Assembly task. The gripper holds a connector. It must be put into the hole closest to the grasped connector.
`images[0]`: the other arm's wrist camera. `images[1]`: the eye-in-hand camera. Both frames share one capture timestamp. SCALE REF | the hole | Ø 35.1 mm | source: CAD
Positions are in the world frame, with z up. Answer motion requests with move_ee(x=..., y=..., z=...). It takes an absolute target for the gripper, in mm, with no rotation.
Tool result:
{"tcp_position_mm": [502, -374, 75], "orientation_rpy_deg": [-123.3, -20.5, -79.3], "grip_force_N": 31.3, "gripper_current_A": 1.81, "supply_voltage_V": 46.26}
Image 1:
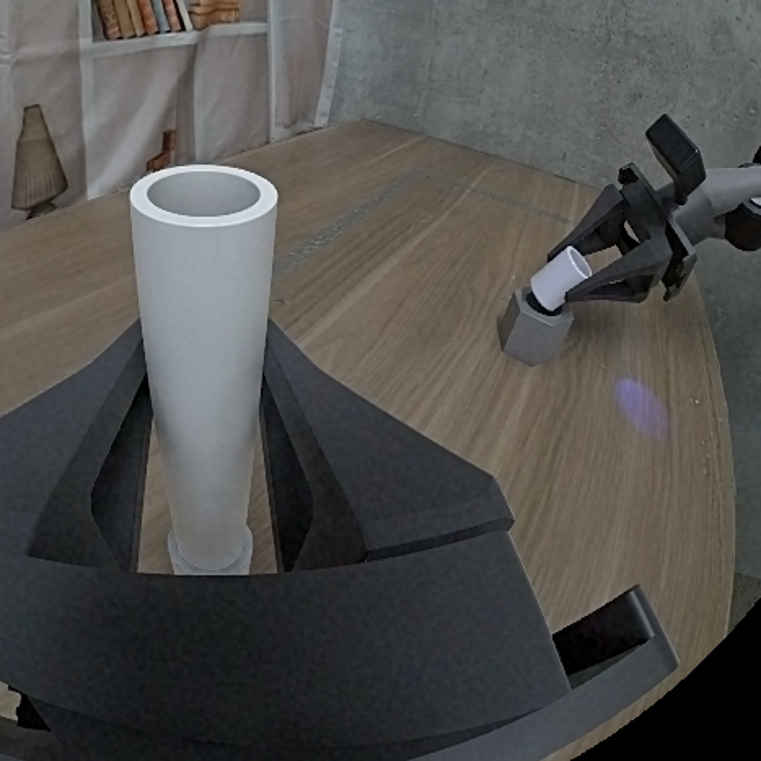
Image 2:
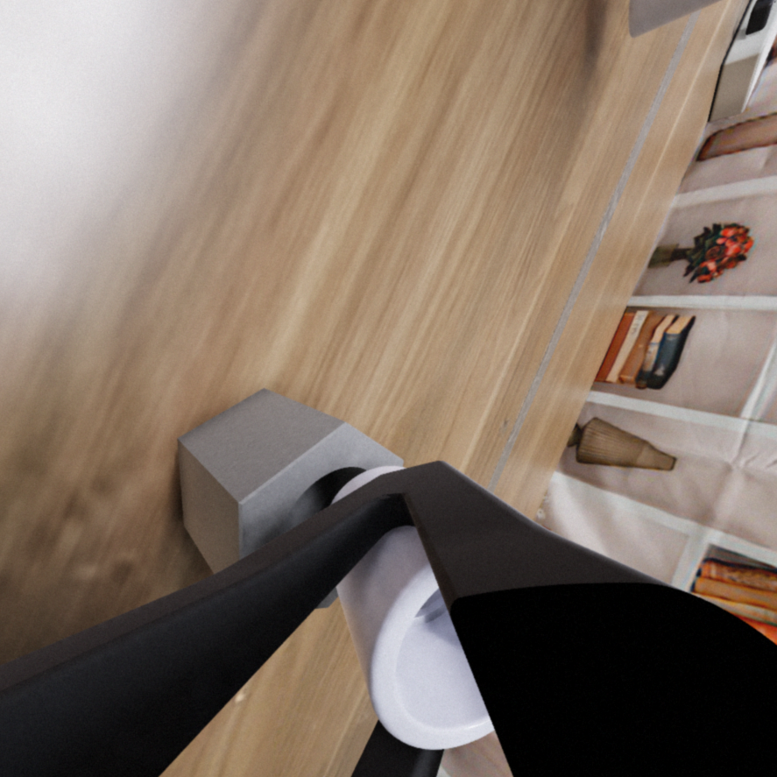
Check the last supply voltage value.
46.26 V
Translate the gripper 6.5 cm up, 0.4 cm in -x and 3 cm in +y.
move_ee(x=498, y=-344, z=140)
